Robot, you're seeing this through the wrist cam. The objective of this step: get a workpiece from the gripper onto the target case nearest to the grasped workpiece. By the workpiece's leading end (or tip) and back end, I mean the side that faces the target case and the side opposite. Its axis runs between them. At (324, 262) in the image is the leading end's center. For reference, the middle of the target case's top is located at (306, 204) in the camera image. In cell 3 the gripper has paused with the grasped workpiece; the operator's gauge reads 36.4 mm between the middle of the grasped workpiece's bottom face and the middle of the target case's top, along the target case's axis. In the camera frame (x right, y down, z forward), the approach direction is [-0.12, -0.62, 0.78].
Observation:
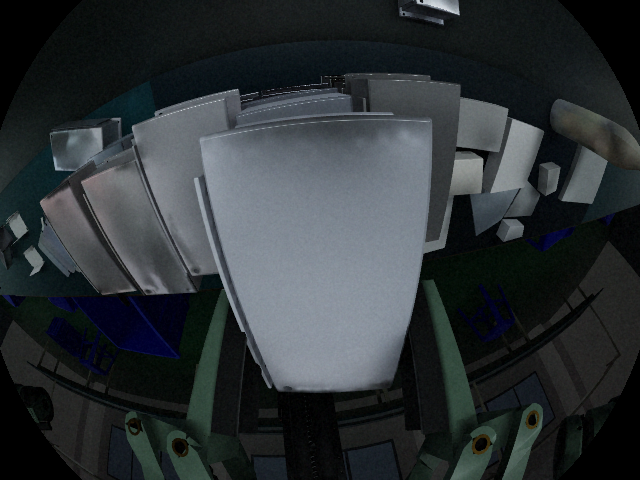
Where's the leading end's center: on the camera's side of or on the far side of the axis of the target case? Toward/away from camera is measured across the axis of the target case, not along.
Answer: far side
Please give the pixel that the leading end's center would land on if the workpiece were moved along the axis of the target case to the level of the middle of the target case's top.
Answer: (314, 214)
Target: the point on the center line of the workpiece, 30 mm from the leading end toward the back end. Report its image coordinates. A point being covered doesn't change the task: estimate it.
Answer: (323, 317)
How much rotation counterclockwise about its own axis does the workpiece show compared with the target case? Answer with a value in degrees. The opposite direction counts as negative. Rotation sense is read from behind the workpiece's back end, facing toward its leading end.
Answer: -3
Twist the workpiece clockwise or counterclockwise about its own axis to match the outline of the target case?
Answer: counterclockwise
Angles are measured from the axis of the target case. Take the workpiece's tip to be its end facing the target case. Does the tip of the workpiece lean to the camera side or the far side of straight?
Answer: It leans to the far side, by 13°.
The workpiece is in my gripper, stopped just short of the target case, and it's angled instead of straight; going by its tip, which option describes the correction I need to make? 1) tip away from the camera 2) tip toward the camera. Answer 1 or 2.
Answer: 2
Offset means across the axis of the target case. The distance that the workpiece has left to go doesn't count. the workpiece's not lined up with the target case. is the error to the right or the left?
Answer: to the right
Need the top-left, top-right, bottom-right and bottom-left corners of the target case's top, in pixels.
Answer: (226, 118), (352, 95), (360, 264), (278, 279)
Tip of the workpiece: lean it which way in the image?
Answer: Left
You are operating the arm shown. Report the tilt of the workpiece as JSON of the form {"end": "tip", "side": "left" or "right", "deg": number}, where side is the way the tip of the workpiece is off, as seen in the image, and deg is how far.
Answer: {"end": "tip", "side": "right", "deg": 7}
